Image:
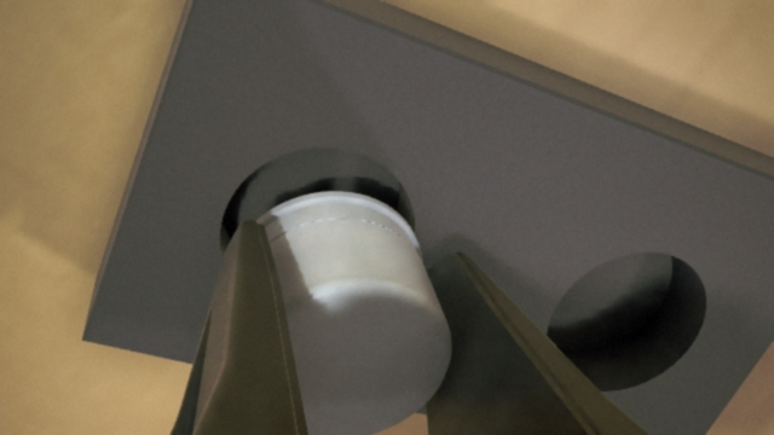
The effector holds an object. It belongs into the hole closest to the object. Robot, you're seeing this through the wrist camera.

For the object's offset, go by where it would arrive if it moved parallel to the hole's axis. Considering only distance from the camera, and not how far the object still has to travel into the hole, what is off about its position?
It is too far from the camera
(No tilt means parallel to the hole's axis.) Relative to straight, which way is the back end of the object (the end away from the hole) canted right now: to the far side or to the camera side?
Far side
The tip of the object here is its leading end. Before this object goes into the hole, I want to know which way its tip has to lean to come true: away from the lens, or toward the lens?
Away from the lens
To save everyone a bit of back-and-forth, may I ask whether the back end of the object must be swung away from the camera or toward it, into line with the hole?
Toward
